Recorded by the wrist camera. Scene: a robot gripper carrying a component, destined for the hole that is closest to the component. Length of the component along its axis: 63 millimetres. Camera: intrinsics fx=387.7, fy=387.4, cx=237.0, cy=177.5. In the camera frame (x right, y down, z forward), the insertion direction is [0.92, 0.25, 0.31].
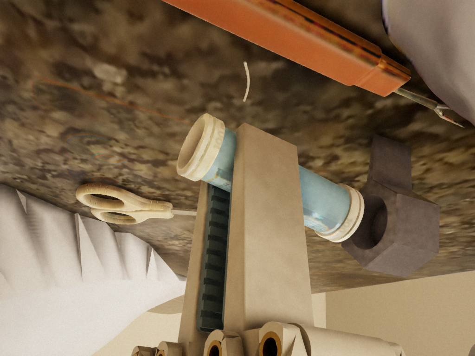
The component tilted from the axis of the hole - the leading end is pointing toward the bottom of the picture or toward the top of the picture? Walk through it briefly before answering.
Leading end at (343, 215)
50 mm back along its center line: (222, 158)
If it were straight, that would be at (210, 181)
The difference has a component of 25.3 px toward the top of the picture
At about 3.21 px/mm, that's 25.3 / 3.21 = 7.9 mm
Its rear end leans asin(7.9 / 50) = 9° that way, so its leading end points toward the bottom of the picture
Final answer: down
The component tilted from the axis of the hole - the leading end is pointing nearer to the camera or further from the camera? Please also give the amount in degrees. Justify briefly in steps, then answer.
If it were straight, the component would be seen about 56° from end-on
It's seen about 52° from end-on
Its rear end leans 56 - 52 = 4° nearer to the camera, so its leading end points further from the camera
Final answer: further, 4 degrees
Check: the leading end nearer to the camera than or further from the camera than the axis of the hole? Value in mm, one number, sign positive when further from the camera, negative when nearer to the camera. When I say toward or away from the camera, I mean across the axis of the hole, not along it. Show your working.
Leading end at (343, 215), hole at (366, 221)
Gap along the axis ≈ 15.8 mm
Pushed straight in, it lands at (379, 225)
Its miss has a component of 12.5 px nearer to the camera
Scale that way ≈ 1.75 px/mm
Offset = 12.5 / 1.75 = 7.1 mm
Final answer: -7.1
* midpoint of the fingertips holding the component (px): (249, 160)
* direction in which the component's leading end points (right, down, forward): [0.84, 0.39, 0.37]
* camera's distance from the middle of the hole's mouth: 15.8 cm
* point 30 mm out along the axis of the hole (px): (299, 204)
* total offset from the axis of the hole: 7.1 mm
